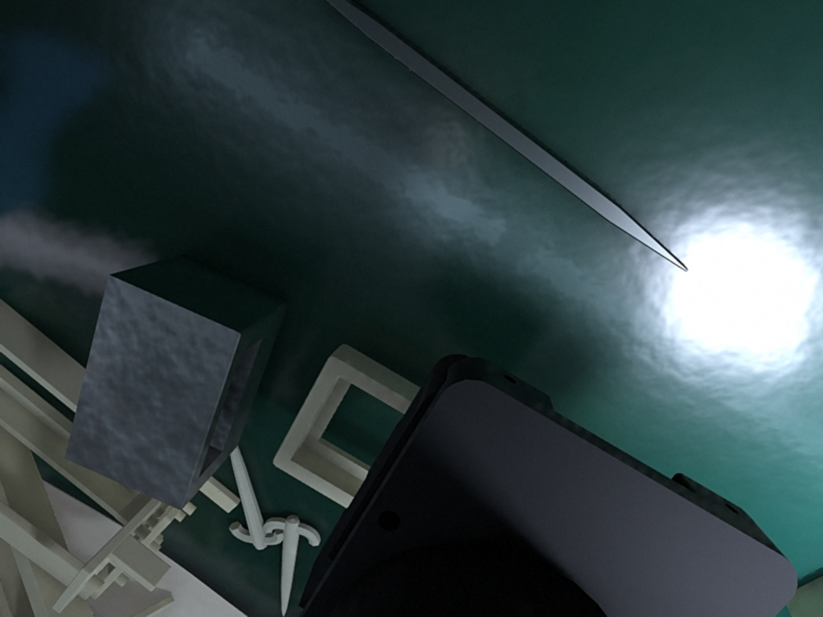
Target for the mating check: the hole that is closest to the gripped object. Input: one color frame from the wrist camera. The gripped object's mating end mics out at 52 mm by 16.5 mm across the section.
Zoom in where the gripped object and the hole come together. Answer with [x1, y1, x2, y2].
[140, 210, 450, 520]
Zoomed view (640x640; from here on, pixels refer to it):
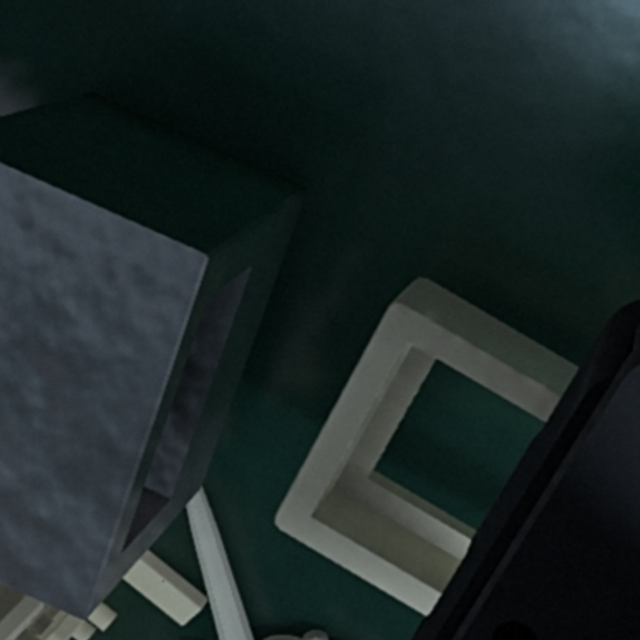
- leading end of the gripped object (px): (344, 397)
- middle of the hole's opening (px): (187, 408)
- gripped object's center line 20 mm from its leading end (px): (435, 451)
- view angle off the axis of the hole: 76°
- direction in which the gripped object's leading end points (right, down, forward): [-0.86, -0.50, 0.02]
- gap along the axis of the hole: 24.5 mm
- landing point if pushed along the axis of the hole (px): (226, 344)
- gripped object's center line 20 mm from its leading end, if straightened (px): (441, 440)

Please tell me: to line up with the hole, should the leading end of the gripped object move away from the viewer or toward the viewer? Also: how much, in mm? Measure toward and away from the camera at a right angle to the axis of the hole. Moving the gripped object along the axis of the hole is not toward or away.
4.2 mm toward

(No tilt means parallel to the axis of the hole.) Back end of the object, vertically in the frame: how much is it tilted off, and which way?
6°, down

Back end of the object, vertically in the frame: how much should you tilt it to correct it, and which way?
6°, up

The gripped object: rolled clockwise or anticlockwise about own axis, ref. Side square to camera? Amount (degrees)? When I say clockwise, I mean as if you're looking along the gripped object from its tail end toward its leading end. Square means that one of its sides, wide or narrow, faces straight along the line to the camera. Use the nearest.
29° anticlockwise

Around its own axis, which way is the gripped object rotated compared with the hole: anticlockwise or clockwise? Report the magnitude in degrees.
3° clockwise

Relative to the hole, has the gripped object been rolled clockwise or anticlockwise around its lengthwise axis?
clockwise
